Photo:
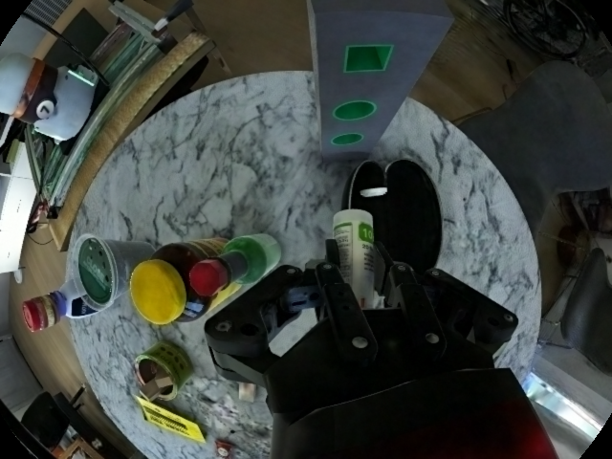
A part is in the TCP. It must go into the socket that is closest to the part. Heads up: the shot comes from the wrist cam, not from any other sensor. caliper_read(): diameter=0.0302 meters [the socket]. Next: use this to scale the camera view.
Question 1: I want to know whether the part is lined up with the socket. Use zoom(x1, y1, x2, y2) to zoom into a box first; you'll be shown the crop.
zoom(240, 30, 510, 300)
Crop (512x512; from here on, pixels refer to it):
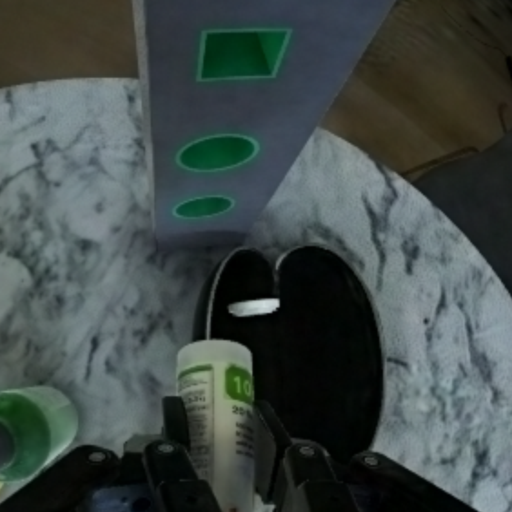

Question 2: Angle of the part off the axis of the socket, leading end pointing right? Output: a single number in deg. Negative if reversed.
5.1

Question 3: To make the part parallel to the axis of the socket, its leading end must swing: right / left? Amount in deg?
Left, 5.1°

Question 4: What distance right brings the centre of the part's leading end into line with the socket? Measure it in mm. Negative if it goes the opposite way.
14.5

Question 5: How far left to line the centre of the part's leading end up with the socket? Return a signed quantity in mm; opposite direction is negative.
-14.5

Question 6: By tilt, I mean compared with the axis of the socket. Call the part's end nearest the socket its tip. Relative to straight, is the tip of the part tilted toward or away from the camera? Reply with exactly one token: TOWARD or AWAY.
AWAY

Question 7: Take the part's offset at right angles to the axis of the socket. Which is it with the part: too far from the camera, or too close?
Too far from the camera, 3.1 mm.

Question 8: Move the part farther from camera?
No
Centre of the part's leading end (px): x=214, y=357
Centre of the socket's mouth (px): x=217, y=154
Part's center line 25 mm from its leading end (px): x=214, y=419
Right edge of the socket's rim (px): x=254, y=148
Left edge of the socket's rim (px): x=180, y=160
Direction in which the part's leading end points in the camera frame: [0.07, -0.91, 0.40]
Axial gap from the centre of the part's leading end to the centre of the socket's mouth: 80.1 mm
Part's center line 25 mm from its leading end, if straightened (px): x=222, y=421
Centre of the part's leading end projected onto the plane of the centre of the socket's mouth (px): x=182, y=163
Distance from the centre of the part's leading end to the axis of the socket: 14.9 mm
